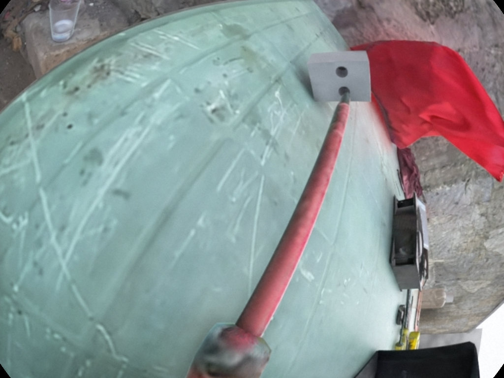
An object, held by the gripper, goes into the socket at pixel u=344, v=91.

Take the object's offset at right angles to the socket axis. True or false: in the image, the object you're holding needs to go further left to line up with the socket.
True

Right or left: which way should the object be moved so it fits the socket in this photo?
left

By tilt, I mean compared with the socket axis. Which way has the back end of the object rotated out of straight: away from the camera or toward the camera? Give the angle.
Toward the camera, 2°

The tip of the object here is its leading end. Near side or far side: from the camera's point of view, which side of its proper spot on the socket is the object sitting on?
Near side

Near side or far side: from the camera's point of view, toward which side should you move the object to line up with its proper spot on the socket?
Far side

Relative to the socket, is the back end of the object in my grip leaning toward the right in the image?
No

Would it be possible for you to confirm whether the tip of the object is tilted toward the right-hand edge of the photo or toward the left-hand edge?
It is tilted toward the right-hand edge.
